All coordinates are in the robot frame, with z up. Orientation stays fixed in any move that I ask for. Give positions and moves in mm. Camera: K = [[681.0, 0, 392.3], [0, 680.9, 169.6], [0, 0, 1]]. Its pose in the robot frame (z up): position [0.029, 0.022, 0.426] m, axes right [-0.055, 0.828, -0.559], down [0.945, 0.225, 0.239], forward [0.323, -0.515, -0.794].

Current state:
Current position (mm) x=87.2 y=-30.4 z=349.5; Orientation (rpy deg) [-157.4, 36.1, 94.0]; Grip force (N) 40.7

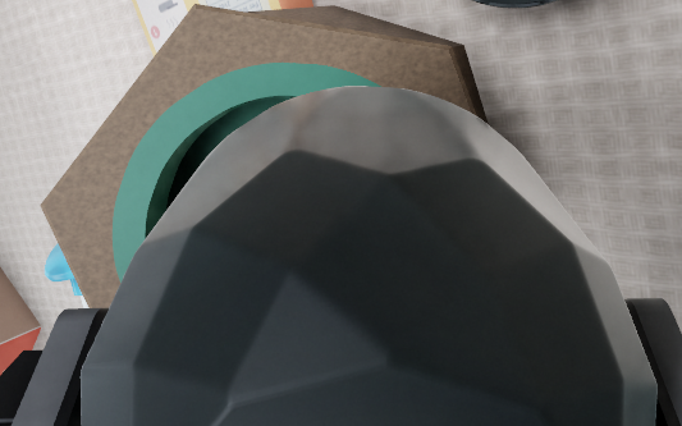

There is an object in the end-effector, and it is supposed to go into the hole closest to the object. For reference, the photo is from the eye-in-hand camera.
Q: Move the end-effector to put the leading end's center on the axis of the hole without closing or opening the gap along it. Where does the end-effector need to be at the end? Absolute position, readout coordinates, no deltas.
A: x=94.3 y=-44.6 z=361.7
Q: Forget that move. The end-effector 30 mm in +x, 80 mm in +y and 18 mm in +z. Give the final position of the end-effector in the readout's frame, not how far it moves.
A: x=117.2 y=49.6 z=367.5
